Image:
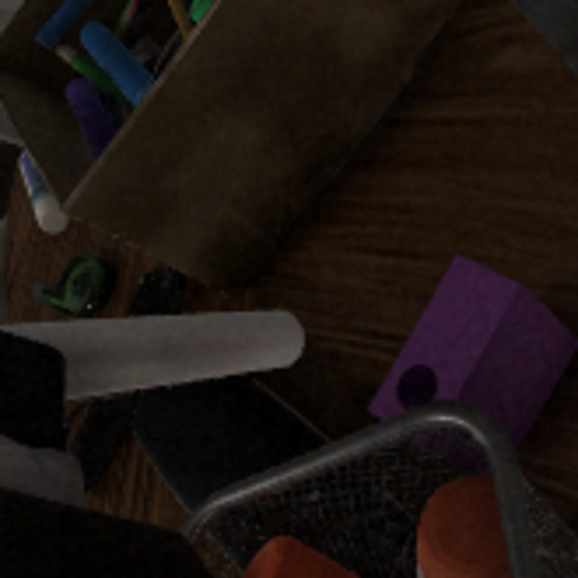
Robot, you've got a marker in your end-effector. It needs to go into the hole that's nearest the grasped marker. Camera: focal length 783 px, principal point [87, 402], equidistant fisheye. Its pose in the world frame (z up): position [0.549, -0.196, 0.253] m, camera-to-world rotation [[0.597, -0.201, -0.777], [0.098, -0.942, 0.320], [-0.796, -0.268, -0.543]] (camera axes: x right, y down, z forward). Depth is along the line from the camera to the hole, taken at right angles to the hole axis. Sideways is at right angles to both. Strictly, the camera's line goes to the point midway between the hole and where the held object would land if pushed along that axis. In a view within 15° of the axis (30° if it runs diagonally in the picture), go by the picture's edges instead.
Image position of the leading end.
[283, 338]
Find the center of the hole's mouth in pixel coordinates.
[416, 388]
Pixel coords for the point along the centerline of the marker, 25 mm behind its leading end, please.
[214, 344]
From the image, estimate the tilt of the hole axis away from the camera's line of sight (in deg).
35.4°
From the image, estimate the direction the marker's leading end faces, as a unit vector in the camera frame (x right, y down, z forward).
[0.78, -0.12, 0.61]
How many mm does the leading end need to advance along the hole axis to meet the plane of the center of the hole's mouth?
65.5 mm
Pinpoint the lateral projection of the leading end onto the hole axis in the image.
[281, 314]
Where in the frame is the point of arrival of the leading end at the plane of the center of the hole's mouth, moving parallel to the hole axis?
[419, 408]
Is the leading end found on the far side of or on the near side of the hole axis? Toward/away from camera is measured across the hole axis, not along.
near side
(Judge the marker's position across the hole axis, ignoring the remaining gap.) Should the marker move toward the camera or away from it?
away
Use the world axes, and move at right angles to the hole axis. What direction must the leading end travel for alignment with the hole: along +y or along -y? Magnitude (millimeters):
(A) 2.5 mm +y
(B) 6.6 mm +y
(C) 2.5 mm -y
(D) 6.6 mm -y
B
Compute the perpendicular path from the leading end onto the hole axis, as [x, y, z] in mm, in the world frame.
[-0.6, 6.6, 0.0]
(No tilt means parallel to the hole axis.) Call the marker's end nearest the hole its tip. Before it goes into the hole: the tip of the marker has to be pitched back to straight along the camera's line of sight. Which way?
Toward the lens
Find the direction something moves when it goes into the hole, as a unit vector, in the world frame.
[0.00, 0.00, -1.00]
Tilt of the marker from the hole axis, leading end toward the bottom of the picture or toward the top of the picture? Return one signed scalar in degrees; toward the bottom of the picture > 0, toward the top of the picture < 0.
-18.7
